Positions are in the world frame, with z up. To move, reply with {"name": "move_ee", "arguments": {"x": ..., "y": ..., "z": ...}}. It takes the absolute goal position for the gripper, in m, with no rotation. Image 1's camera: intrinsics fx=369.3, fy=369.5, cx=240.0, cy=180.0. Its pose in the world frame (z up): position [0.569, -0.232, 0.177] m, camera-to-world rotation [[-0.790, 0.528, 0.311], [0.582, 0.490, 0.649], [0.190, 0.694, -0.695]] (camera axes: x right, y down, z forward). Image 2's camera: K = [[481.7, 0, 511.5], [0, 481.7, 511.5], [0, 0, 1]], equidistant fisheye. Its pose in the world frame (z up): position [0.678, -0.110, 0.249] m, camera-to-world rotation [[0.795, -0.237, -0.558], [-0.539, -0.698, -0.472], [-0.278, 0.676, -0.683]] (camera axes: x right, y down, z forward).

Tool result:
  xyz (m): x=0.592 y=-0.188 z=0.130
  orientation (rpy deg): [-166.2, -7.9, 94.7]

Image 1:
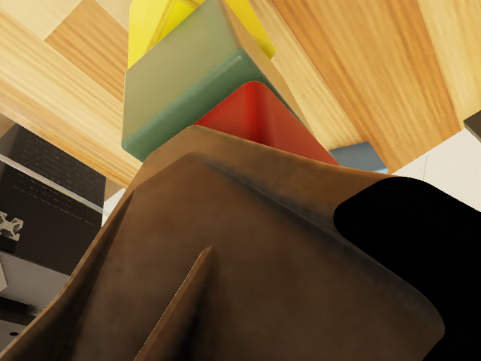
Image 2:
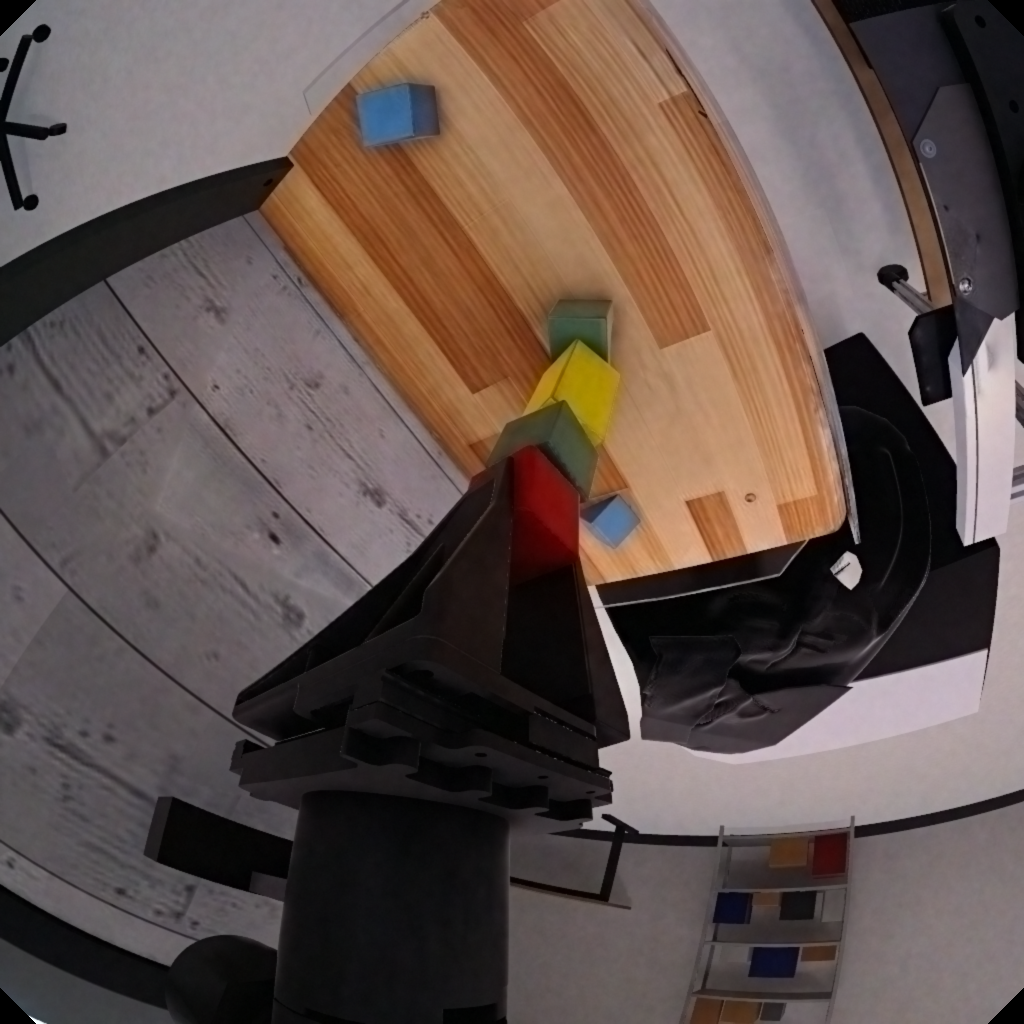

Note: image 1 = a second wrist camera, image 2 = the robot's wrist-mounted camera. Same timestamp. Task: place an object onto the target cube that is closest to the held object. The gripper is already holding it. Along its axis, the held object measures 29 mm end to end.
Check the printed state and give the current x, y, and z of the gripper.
x=0.592 y=-0.188 z=0.130

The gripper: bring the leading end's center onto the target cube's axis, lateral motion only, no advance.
{"name": "move_ee", "arguments": {"x": 0.593, "y": -0.191, "z": 0.130}}
